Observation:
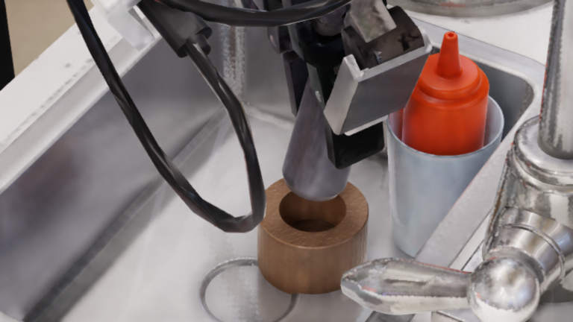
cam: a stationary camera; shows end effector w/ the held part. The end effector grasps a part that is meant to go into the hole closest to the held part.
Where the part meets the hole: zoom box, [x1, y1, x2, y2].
[230, 120, 400, 290]
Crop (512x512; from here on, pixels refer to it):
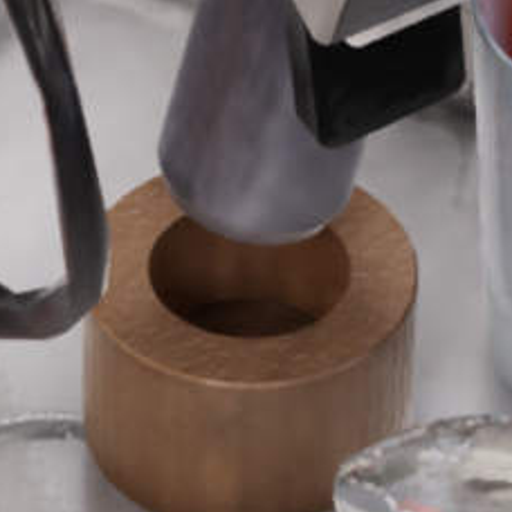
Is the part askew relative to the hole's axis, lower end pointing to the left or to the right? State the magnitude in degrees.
left, 13°
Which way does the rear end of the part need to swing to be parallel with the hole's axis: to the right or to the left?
left
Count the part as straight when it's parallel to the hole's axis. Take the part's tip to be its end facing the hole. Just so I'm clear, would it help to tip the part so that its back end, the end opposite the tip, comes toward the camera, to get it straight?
Yes
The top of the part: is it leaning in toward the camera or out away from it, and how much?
Out away from the camera, 4 degrees
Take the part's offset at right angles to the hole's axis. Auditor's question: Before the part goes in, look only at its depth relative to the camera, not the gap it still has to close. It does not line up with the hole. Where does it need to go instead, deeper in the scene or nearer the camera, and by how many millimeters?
Nearer the camera, 4.3 mm
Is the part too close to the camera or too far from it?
Too far
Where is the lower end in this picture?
[247, 190]
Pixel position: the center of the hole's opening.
[249, 267]
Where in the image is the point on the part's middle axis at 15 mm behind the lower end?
[272, 107]
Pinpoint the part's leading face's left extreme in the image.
[160, 173]
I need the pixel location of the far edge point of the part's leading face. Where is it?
[247, 136]
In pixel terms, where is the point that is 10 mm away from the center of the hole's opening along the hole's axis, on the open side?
[250, 215]
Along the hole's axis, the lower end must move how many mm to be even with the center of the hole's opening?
10.6 mm
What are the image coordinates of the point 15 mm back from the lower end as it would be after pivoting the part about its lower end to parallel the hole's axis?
[248, 109]
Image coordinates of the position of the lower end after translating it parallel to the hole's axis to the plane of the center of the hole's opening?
[246, 246]
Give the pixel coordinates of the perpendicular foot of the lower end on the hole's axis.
[250, 211]
